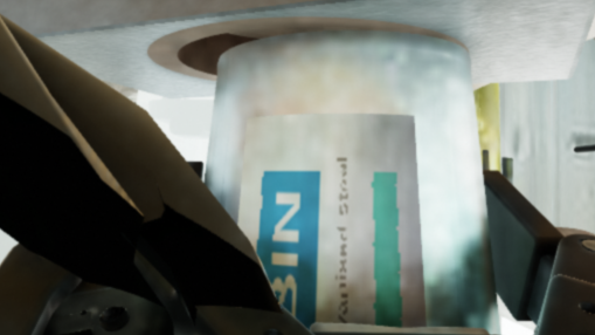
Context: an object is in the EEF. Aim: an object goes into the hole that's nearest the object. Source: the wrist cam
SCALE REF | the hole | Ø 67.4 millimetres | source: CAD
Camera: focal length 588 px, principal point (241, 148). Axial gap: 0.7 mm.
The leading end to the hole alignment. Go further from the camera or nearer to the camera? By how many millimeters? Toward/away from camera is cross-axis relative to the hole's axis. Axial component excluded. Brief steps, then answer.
Leading end at (340, 63), hole at (303, 61)
Gap along the axis ≈ 0.7 mm
Pushed straight in, it lands at (340, 60)
Its miss has a component of 0.8 px nearer to the camera
Scale that way ≈ 0.81 px/mm
Offset = 0.8 / 0.81 = 1.0 mm
So: further, 1.0 mm

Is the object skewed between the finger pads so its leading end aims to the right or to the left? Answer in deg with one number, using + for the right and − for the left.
0

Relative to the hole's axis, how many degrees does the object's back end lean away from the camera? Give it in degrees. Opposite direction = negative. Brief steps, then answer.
If it were straight, the object would be seen about 78° from end-on
It's seen about 77° from end-on
Its back end leans 78 - 77 = 1° nearer to the camera, so its leading end points further from the camera
So: -1

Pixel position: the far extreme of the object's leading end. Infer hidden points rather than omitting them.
(336, 86)

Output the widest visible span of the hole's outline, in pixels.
258 px

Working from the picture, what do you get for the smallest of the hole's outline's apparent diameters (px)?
56 px

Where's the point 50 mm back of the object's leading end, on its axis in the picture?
(338, 254)

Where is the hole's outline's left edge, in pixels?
(180, 61)
